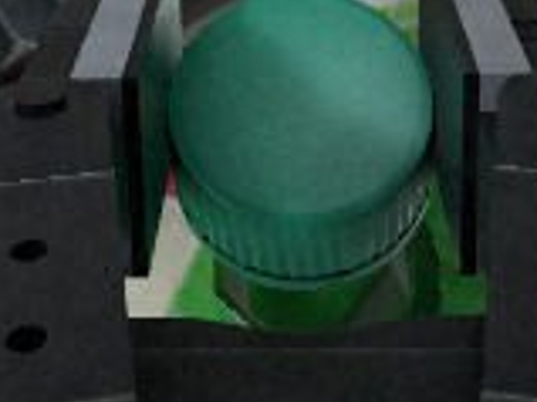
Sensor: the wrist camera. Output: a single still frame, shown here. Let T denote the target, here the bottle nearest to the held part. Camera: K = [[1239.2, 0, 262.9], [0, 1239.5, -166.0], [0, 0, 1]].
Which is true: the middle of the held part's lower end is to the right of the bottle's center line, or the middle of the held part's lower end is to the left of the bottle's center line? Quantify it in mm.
5 mm right
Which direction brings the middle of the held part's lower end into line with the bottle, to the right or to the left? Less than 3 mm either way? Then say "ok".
Left
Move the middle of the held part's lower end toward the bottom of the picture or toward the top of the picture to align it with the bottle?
Down
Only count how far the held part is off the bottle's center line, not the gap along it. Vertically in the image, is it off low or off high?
High
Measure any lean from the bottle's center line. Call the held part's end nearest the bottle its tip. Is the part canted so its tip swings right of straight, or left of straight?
Left
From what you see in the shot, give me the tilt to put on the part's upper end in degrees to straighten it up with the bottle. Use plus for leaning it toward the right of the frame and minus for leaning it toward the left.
-13°
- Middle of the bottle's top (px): (299,242)
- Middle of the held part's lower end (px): (302,162)
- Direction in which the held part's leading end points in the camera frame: [0.04, 0.65, 0.76]
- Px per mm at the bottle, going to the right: 7.3
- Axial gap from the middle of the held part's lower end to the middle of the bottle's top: 19 mm
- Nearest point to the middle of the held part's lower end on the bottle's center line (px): (261,185)
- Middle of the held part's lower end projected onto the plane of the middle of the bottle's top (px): (337,221)
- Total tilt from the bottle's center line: 13°
